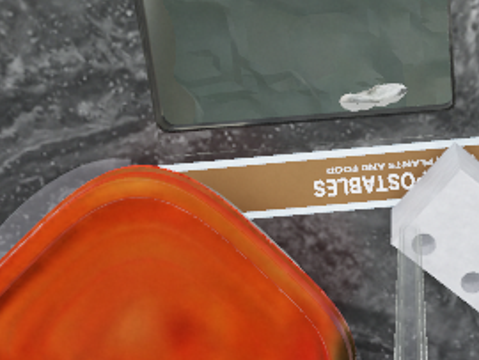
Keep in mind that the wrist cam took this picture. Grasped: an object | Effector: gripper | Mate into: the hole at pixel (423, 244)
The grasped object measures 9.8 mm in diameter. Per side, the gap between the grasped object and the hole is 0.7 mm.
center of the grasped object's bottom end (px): [409, 231]
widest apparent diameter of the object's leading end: 22 px
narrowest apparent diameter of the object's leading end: 21 px
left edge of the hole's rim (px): [411, 245]
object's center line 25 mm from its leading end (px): [410, 253]
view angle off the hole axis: 27°
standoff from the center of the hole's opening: 4 mm
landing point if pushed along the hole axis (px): [409, 227]
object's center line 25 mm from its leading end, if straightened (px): [410, 258]
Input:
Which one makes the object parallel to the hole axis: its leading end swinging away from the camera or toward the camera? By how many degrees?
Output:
6° toward
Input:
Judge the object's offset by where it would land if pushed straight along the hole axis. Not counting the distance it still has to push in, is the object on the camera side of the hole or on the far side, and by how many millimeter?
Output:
On the camera side, 9 mm.
